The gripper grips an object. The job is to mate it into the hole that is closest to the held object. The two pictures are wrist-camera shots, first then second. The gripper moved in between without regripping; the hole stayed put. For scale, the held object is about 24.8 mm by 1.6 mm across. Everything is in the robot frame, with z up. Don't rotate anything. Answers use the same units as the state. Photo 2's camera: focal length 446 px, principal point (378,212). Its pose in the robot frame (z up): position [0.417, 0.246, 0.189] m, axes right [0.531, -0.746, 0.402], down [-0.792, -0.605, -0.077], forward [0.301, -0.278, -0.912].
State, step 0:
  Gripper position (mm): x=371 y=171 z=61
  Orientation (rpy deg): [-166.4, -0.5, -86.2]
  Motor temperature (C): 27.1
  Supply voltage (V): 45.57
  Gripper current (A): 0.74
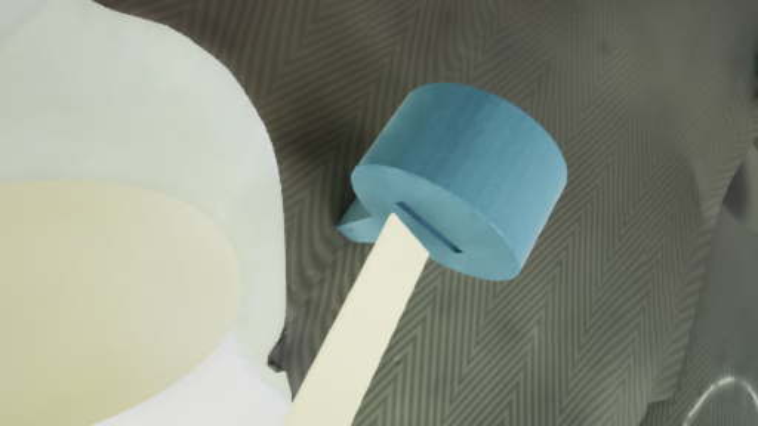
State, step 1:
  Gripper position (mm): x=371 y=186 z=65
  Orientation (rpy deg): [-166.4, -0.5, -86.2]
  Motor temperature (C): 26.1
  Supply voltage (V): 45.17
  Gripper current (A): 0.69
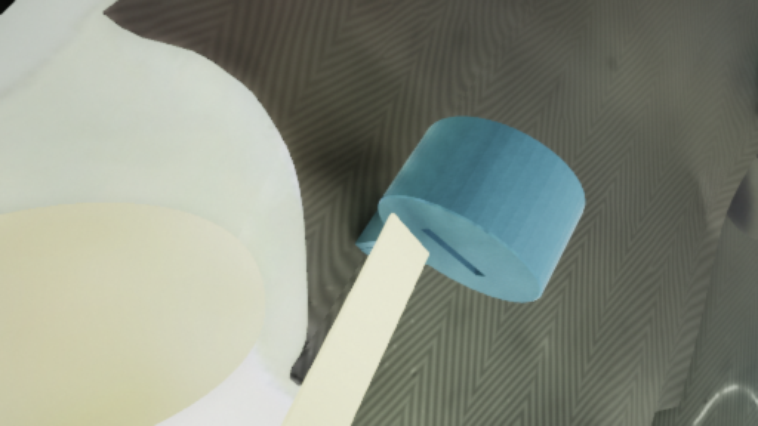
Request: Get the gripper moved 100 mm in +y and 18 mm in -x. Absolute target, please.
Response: x=353 y=286 z=65
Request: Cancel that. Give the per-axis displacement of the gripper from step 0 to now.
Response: x=0 y=15 z=4
